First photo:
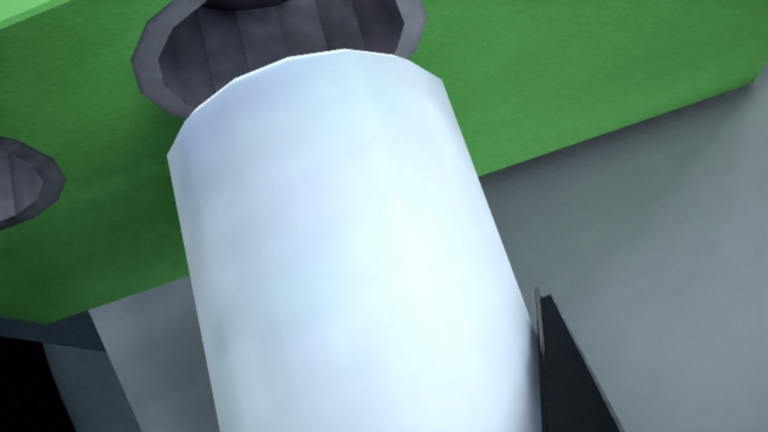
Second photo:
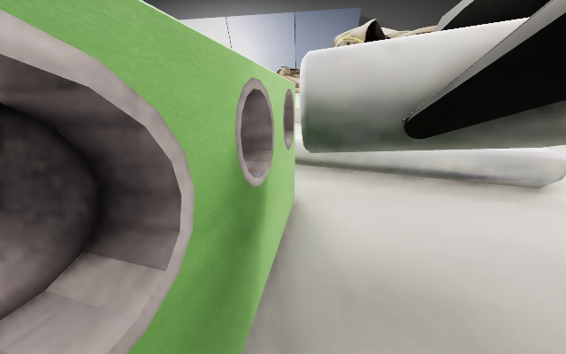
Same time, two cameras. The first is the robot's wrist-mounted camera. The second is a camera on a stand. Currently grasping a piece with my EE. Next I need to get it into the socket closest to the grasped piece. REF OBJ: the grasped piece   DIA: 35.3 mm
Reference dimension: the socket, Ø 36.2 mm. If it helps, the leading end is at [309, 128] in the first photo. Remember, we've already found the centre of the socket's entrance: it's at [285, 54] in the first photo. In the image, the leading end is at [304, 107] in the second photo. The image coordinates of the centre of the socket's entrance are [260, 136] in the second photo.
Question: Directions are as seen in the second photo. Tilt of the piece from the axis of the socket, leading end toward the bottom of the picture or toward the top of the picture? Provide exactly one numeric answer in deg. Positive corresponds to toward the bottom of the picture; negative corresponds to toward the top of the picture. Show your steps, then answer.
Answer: Leading end at [304, 107]
30 mm back along its center line: [388, 100]
If it were straight, that would be at [387, 106]
The difference has a component of 5.9 px toward the top of the picture
At about 3.05 px/mm, that's 5.9 / 3.05 = 1.9 mm
Its tail end leans asin(1.9 / 30) = 4° that way, so its leading end points toward the bottom of the picture
Answer: 4
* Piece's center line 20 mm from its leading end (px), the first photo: [350, 273]
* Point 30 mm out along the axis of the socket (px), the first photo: [334, 240]
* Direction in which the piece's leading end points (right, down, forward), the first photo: [-0.27, -0.89, 0.37]
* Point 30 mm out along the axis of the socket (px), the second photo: [332, 137]
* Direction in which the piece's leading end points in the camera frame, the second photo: [-0.97, -0.01, 0.22]
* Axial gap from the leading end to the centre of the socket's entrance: 18.4 mm
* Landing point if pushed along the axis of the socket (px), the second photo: [260, 108]
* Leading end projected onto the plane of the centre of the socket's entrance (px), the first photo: [277, 8]
